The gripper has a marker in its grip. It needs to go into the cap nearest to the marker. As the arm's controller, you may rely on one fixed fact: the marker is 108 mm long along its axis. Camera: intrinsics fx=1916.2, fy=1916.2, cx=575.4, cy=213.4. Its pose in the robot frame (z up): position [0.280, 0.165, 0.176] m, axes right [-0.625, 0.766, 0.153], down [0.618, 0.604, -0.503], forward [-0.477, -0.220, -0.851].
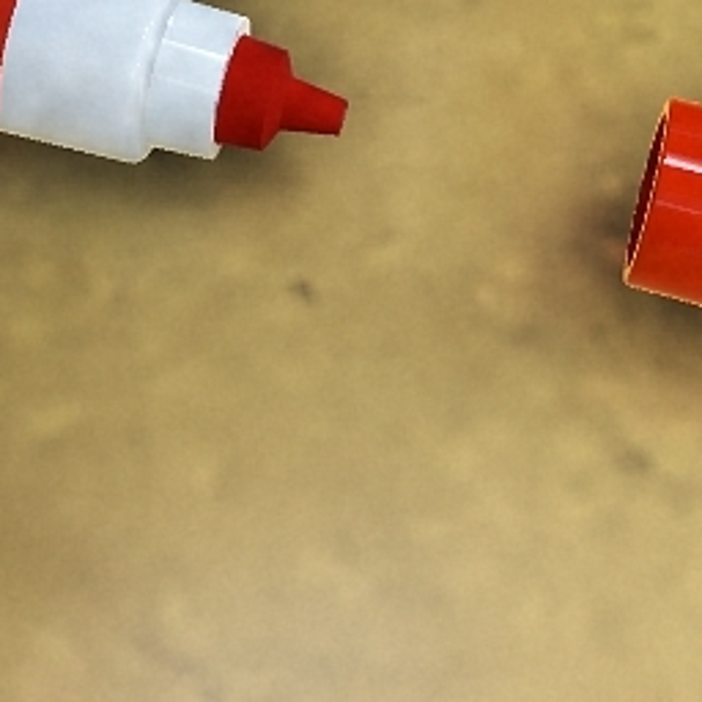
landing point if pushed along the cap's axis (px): [644, 190]
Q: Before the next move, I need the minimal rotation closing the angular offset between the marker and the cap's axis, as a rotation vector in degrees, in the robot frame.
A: [1, 0, 1]
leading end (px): [343, 117]
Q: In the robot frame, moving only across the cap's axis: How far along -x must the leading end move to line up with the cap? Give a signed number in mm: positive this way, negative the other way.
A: -1.0
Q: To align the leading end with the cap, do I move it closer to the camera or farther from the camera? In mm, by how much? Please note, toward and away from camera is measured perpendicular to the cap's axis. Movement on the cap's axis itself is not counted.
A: Can't tell exactly from this view: somewhere between 8.0 mm closer and 6.0 mm farther. A closer look or another angle would help.
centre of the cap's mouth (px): [645, 190]
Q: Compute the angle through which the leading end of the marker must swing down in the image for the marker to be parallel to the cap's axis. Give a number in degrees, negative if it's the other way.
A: -1
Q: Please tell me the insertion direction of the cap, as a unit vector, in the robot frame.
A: [-0.48, 0.88, 0.00]
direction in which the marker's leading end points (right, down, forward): [0.97, 0.25, 0.04]
